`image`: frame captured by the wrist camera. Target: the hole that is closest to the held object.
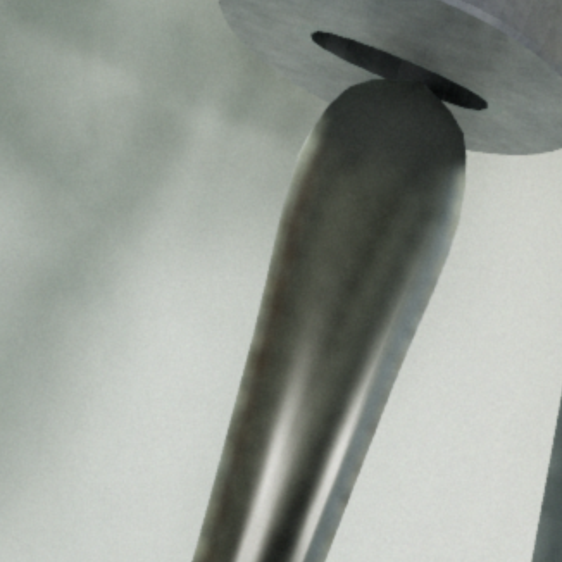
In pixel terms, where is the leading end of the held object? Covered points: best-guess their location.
[411, 90]
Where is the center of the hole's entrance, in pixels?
[400, 71]
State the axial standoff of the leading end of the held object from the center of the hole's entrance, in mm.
1.3 mm
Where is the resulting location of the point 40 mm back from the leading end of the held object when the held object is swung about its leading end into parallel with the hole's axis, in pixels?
[277, 464]
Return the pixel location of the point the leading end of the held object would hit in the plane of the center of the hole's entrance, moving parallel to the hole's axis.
[415, 78]
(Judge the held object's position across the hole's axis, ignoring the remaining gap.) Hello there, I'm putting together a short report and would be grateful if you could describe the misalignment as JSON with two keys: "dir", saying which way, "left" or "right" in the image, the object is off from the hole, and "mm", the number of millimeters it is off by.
{"dir": "right", "mm": 1.7}
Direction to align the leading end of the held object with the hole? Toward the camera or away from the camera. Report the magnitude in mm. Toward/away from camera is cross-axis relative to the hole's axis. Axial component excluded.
toward, 0.1 mm
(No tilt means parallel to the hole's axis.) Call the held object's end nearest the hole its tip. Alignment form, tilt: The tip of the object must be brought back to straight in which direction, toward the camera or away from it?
The tip must be brought back 13° toward the camera.
